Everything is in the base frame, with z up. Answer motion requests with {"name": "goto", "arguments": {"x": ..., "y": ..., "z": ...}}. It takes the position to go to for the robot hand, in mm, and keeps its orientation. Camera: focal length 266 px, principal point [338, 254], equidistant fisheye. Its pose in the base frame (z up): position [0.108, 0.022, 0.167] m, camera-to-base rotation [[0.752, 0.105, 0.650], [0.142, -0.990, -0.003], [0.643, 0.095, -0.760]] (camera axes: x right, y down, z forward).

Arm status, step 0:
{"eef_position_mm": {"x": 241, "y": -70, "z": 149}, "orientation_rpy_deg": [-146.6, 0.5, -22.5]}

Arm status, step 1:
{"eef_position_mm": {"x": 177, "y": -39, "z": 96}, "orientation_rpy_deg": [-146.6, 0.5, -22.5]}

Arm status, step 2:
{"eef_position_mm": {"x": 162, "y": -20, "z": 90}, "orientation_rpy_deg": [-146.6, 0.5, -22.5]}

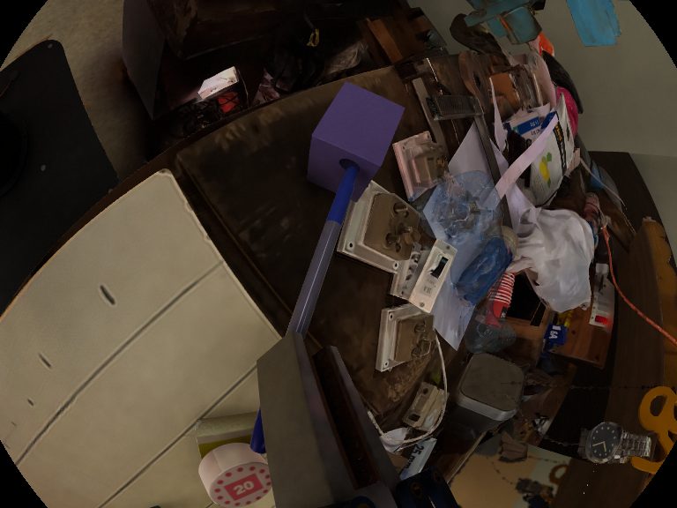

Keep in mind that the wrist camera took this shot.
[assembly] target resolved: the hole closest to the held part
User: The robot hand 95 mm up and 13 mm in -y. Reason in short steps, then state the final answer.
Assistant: Now at {"x": 162, "y": -20, "z": 90}
Move by {"x": 0, "y": -13, "z": 95}
x: 162 + 0 = 162
y: -20 - 13 = -33
z: 90 + 95 = 185
=> {"name": "goto", "arguments": {"x": 162, "y": -33, "z": 185}}
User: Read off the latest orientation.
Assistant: [-146.6, 0.5, -22.5]
